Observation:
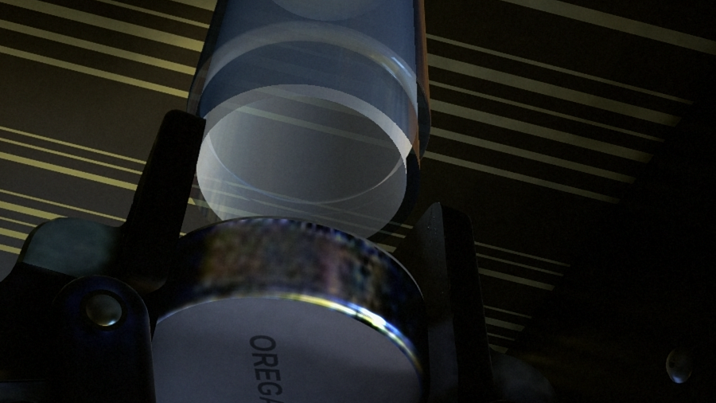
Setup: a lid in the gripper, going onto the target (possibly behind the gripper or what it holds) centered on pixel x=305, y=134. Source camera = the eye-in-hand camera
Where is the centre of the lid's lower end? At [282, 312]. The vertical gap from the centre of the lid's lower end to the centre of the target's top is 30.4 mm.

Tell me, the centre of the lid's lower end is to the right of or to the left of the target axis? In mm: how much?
Left, 0.1 mm

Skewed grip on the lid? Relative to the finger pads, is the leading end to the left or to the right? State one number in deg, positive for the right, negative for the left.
1

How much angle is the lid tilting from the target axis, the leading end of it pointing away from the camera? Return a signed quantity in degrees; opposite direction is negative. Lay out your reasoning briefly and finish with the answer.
If it were straight, the lid would be seen about 52° from end-on
It's seen about 53° from end-on
Its back end leans 53 - 52 = 1° further from the camera, so its leading end points nearer to the camera
=> -1

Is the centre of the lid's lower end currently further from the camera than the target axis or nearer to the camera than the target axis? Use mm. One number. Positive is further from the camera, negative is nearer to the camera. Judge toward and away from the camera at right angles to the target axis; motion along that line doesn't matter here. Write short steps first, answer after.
Leading end at [282, 312], target at [305, 134]
Gap along the axis ≈ 30.4 mm
Pushed straight on, it lands at [298, 181]
Its miss has a component of 47.7 px further from the camera
Scale that way ≈ 4.14 px/mm
Offset = 47.7 / 4.14 = 11.5 mm
=> 11.5
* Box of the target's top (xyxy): [187, 33, 426, 218]
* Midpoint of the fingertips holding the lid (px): [302, 189]
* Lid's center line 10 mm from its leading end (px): [276, 366]
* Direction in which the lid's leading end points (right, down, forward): [0.12, -0.67, 0.73]
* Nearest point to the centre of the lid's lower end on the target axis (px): [289, 264]
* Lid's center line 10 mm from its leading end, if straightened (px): [276, 365]
